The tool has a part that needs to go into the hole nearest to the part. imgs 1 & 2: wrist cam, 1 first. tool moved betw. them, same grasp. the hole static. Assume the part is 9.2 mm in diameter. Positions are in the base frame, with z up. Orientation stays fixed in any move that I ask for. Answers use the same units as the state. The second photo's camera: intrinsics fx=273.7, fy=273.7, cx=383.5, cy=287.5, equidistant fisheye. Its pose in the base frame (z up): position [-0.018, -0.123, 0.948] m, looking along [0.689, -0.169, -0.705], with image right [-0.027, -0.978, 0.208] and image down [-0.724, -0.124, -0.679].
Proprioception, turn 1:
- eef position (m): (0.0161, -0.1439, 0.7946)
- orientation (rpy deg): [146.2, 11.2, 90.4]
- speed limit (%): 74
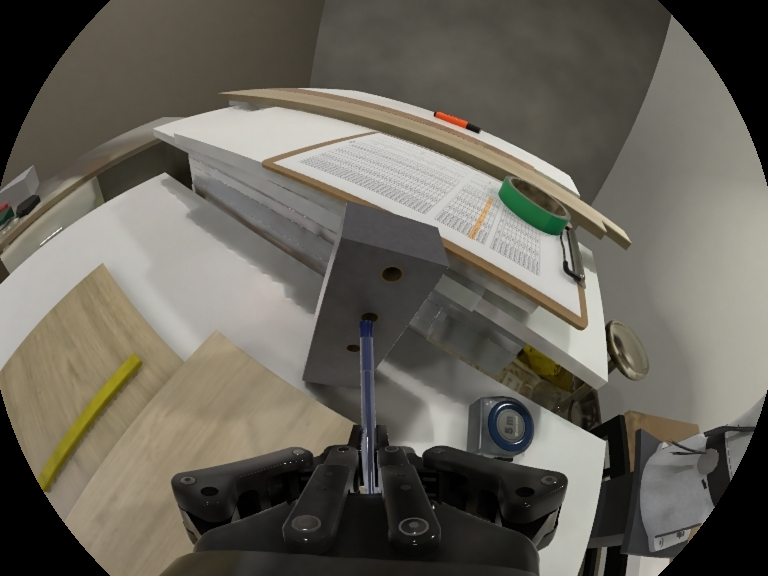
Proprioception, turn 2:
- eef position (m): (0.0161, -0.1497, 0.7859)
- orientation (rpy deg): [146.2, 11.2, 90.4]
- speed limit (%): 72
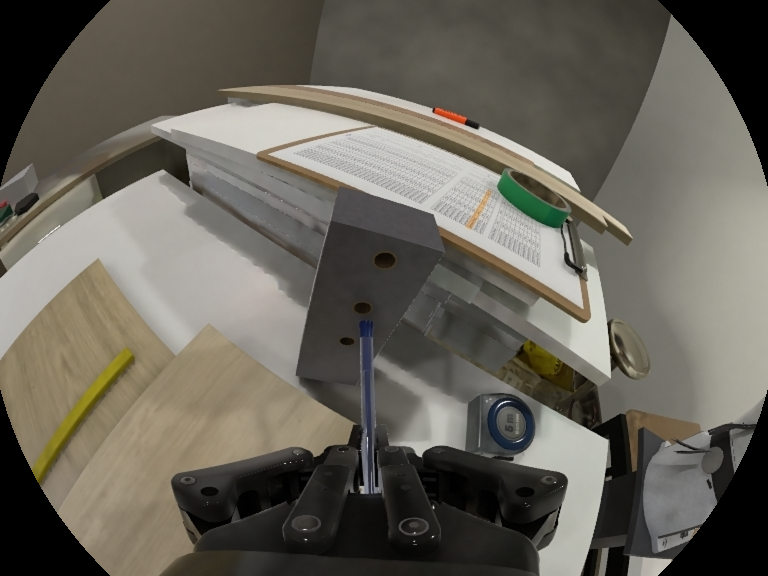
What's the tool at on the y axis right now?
-0.1497 m
